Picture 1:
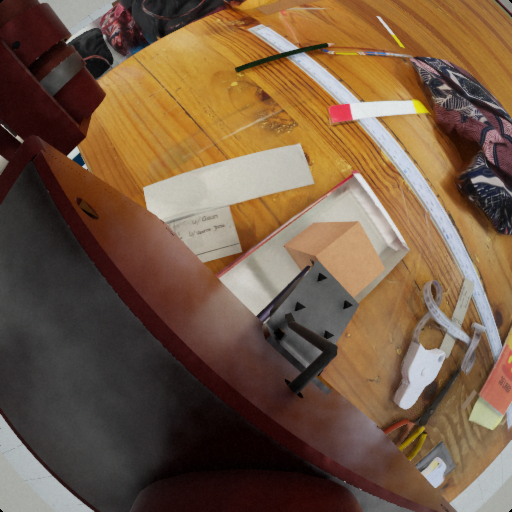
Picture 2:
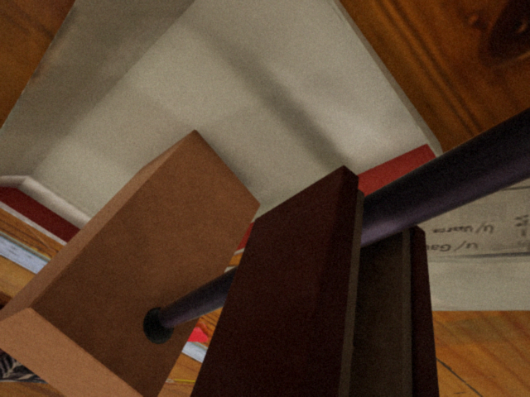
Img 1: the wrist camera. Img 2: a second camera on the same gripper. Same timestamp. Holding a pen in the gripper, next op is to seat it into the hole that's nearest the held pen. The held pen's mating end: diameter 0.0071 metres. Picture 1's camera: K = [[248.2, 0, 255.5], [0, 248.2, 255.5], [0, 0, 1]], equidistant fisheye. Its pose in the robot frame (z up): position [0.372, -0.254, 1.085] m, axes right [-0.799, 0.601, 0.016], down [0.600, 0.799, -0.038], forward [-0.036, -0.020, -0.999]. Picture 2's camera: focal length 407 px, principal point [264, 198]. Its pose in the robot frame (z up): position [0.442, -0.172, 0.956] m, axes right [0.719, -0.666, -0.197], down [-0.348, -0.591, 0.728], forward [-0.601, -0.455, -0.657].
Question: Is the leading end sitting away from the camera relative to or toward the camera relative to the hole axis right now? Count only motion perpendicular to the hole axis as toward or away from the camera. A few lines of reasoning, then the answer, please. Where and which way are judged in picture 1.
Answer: Picture 1: leading end at [311, 267], hole at [314, 265]
Picture 2: leading end at [167, 317], hole at [159, 325]
Let g be the gap along the axis, d the offset away from picture 1's camera, and s the offset downward in picture 1
s ≈ -0.2 mm
In picture 1 it looks 3.3 mm out along the axis: 0.98 g + 0.2 d = 3.3
In picture 2 it looks -1.5 mm across the axis (down is positive): -0.86 d - 0.5 s = -1.5
Solving: g = 3.0 mm, d = 1.9 mm
Answer: Away
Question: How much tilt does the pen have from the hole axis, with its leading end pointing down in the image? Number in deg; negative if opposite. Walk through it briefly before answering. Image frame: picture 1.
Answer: Leading end at [311, 267]
30 mm back along its center line: [281, 297]
If it were straight, that would be at [278, 293]
The difference has a component of 5.9 px down in the image
At about 1.4 px/mm, that's 5.9 / 1.4 = 4.2 mm
Its tail end leans asin(4.2 / 30) = 8° that way, so its leading end points up in the image
Answer: -8
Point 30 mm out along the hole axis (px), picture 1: [281, 290]
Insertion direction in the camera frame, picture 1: [0.80, -0.60, 0.04]
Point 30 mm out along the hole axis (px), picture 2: [227, 305]
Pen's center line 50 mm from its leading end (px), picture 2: [277, 264]
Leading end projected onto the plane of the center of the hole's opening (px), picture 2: [161, 319]
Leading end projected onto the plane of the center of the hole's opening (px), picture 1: [314, 265]
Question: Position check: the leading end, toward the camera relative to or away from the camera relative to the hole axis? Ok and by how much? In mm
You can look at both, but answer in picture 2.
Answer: Away, 1.1 mm
